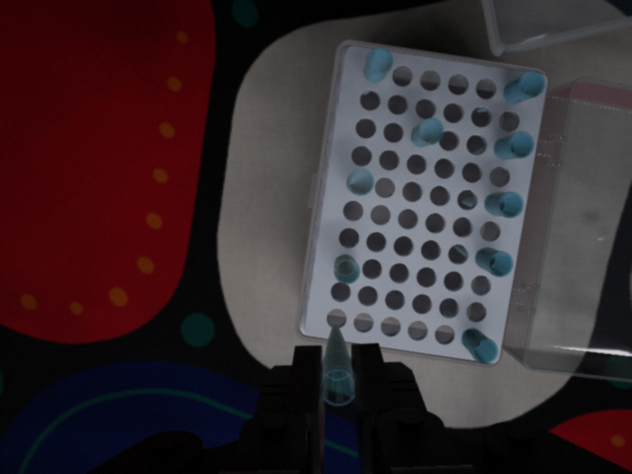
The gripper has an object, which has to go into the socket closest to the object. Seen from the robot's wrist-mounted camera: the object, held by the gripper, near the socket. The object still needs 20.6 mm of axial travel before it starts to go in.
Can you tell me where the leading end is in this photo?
(335, 325)
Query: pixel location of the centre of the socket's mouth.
(336, 318)
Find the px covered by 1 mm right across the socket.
2.6
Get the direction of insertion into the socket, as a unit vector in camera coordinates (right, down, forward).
[0.01, -0.08, 1.00]
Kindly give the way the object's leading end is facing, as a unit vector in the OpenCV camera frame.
[0.02, -0.06, 1.00]
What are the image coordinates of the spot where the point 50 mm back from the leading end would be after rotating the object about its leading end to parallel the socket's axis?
(339, 366)
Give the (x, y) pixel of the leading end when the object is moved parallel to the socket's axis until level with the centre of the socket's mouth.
(333, 314)
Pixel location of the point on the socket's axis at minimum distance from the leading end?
(338, 330)
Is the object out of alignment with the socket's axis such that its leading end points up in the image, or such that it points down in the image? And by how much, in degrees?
down, 1°
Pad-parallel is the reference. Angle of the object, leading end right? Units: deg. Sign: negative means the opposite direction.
0
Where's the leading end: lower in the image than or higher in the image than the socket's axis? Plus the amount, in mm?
higher, 1.7 mm
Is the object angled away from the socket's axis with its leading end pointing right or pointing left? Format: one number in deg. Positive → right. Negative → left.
1
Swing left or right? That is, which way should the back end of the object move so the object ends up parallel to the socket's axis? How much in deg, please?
right, 1°
